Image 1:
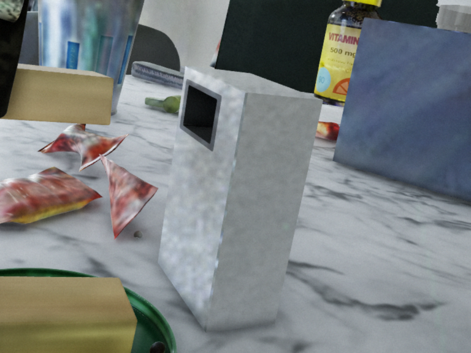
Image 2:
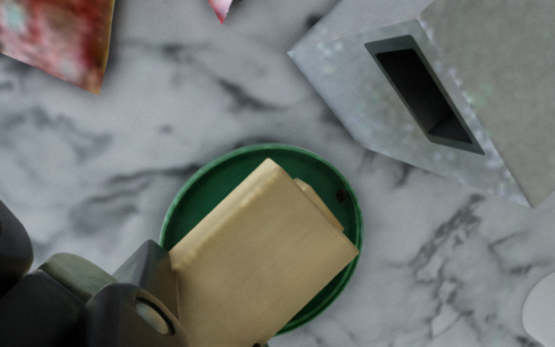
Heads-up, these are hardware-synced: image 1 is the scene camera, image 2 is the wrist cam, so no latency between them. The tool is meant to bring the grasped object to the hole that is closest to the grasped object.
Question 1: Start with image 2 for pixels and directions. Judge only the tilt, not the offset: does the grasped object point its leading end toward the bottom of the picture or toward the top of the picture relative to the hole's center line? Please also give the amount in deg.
up, 0.6°
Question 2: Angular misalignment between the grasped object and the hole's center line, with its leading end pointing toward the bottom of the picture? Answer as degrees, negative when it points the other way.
-0.6
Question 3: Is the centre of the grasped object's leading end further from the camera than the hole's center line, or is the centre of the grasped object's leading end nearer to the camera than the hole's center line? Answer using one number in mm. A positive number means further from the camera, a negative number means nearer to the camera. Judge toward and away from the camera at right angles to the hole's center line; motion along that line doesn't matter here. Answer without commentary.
-2.8
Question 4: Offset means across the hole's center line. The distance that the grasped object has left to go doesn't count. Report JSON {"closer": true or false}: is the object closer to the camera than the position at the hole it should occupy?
{"closer": true}
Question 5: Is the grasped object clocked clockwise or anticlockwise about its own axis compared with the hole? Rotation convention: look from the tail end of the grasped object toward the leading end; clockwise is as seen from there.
anticlockwise
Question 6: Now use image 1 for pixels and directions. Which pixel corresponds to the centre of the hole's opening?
[198, 113]
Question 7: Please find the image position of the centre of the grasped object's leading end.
[102, 97]
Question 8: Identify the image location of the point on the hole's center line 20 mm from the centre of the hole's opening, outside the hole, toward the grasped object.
[144, 109]
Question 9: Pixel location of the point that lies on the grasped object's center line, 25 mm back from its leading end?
[20, 90]
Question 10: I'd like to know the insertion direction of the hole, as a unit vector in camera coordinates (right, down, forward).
[0.88, 0.02, 0.47]
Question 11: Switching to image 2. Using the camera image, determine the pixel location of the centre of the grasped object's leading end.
[312, 202]
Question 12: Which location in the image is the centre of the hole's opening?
[422, 97]
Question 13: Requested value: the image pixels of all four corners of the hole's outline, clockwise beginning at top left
[373, 53], [413, 48], [473, 144], [428, 134]
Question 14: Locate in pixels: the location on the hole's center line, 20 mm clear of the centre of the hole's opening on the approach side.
[357, 157]
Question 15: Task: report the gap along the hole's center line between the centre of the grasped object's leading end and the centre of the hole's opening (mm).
34.4 mm
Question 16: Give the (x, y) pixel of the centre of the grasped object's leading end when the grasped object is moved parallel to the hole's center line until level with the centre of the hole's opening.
[427, 94]
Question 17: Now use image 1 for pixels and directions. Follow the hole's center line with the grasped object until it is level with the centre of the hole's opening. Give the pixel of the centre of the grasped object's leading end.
[199, 105]
